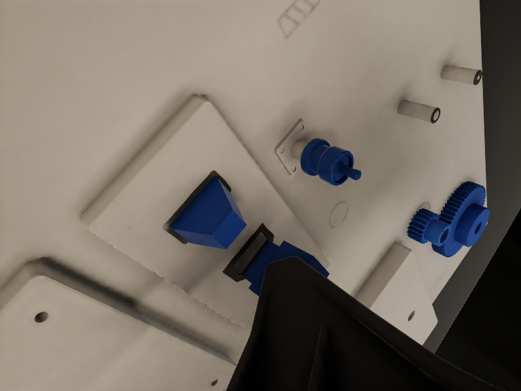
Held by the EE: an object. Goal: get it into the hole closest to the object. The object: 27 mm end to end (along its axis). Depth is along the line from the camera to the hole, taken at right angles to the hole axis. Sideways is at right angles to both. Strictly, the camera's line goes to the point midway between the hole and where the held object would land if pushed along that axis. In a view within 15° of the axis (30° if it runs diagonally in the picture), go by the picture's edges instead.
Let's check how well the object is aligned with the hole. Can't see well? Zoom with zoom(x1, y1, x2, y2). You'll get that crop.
zoom(220, 210, 320, 310)
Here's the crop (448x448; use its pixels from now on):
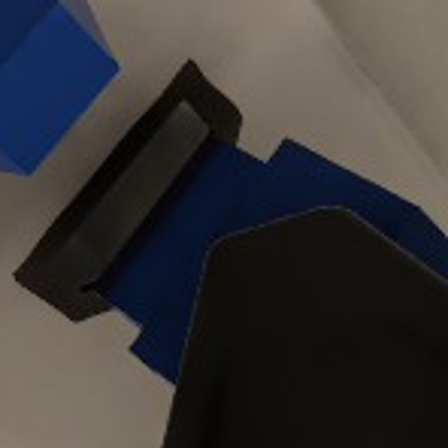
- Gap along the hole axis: 0.48 cm
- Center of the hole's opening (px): (143, 204)
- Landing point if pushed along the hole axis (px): (141, 206)
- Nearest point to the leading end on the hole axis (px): (178, 230)
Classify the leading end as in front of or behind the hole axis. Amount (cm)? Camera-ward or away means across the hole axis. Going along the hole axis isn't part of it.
0.00 cm
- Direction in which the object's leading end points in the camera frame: [-0.57, -0.22, 0.79]
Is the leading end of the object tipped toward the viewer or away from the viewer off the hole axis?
Away
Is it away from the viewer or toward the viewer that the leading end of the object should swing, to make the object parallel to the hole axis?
Toward
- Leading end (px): (176, 232)
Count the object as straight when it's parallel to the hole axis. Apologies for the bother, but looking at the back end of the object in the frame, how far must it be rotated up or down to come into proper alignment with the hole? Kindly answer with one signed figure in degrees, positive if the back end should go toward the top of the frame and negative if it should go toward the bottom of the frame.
-3°
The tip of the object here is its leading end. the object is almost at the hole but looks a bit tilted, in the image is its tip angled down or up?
its tip is angled down.
